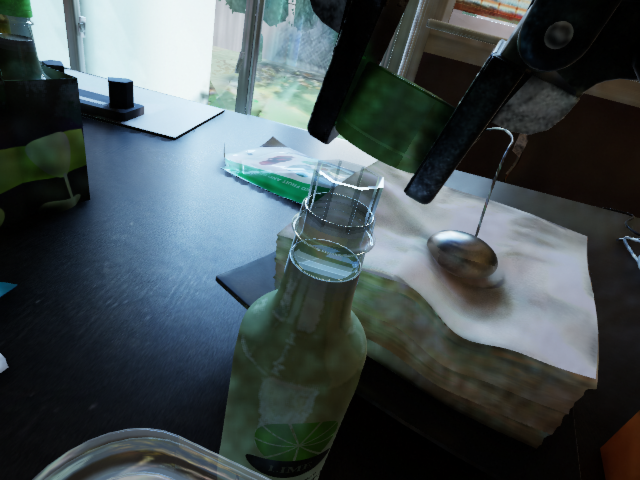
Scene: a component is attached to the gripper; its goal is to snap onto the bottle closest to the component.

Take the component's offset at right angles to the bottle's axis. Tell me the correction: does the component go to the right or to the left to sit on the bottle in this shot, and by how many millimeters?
To the left, 5.2 millimeters
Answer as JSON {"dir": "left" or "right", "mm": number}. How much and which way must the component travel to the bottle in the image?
{"dir": "left", "mm": 5.2}
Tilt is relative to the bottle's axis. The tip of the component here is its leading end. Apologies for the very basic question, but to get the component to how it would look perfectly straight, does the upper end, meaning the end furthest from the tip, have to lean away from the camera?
No
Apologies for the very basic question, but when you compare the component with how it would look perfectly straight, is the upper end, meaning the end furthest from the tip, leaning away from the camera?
Yes
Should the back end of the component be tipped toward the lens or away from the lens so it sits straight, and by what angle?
Toward the lens, 5°
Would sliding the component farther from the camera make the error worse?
Yes
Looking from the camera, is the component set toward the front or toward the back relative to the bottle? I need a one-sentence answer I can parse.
It is set toward the back.
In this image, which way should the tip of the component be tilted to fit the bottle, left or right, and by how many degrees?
Right, 12 degrees
